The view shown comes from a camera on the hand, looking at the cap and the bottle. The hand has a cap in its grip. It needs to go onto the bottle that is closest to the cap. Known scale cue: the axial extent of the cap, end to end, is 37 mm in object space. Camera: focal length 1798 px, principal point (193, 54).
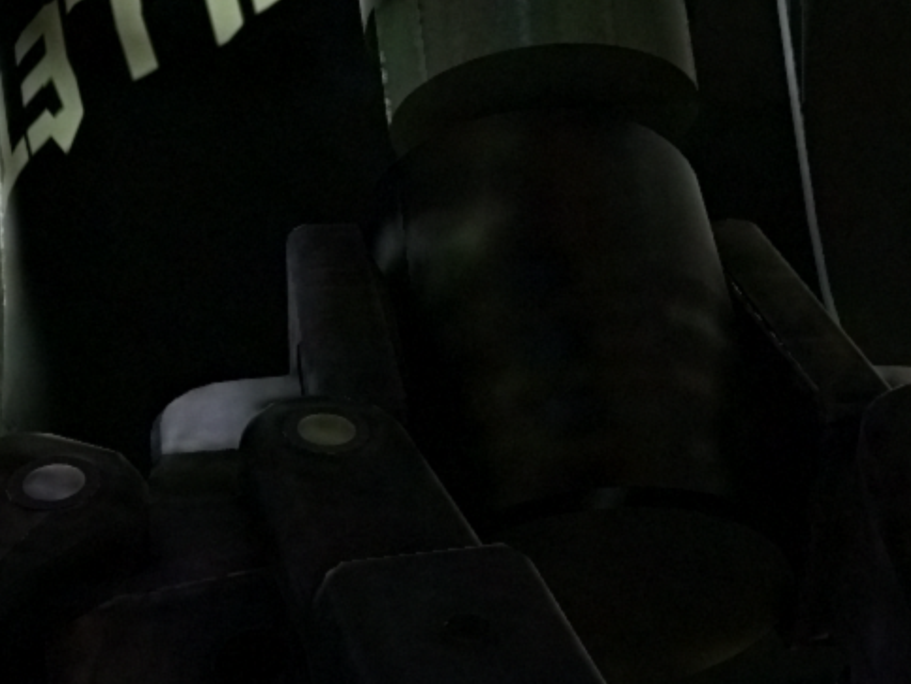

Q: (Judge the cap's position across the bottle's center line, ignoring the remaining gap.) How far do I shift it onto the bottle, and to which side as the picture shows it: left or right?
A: 3 mm to the right
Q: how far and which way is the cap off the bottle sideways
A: 3 mm left
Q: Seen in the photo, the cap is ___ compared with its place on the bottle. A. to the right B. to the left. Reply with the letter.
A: B
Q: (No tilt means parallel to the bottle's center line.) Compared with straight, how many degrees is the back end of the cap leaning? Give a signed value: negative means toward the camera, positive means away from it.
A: -13.8°
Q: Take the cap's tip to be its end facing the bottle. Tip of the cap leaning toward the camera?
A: No
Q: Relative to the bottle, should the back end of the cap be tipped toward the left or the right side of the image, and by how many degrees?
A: Toward the left side, 2.8 degrees
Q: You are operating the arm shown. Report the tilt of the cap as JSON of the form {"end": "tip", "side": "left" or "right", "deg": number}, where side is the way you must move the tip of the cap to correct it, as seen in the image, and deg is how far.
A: {"end": "tip", "side": "right", "deg": 2.8}
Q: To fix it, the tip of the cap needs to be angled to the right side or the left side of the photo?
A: It needs to be angled to the right side.
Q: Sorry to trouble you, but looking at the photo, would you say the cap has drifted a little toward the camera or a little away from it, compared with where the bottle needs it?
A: away
